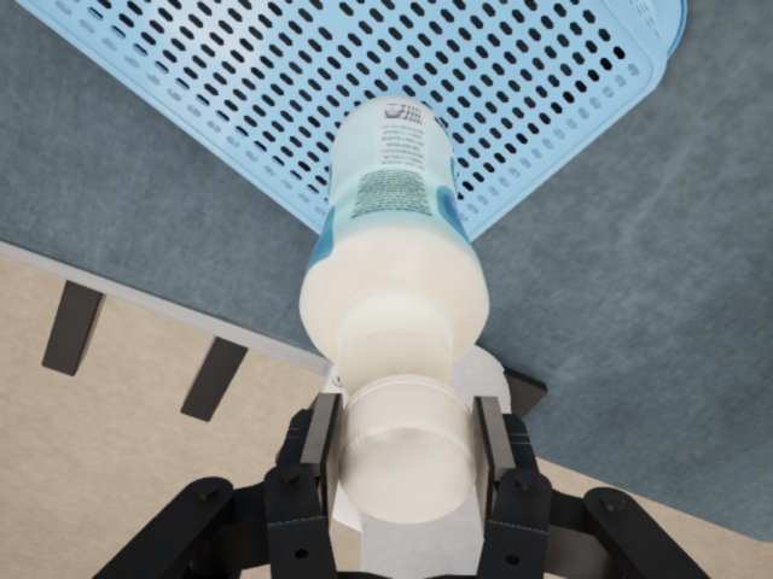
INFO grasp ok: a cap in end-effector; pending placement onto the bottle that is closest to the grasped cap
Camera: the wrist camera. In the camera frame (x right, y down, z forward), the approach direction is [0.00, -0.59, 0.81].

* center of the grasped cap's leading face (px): (406, 426)
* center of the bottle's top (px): (395, 372)
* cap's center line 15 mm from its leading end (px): (407, 462)
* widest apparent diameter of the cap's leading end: 132 px
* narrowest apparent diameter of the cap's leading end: 100 px
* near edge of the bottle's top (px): (393, 328)
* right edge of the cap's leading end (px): (473, 426)
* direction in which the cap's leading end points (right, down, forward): [0.02, -0.51, 0.86]
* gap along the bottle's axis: 9.5 mm
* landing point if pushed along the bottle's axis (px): (406, 403)
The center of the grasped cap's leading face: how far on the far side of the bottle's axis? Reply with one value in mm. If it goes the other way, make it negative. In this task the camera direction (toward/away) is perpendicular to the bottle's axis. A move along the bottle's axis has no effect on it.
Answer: 13.2
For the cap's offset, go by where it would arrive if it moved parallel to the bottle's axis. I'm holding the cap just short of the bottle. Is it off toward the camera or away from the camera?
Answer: It's off away from the camera.
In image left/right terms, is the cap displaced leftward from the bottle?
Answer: No
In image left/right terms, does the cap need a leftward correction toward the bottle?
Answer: Yes
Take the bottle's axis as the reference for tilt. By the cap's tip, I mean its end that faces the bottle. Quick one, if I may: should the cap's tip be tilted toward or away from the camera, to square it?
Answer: Toward
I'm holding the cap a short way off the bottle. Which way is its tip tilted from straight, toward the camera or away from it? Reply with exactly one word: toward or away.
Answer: away
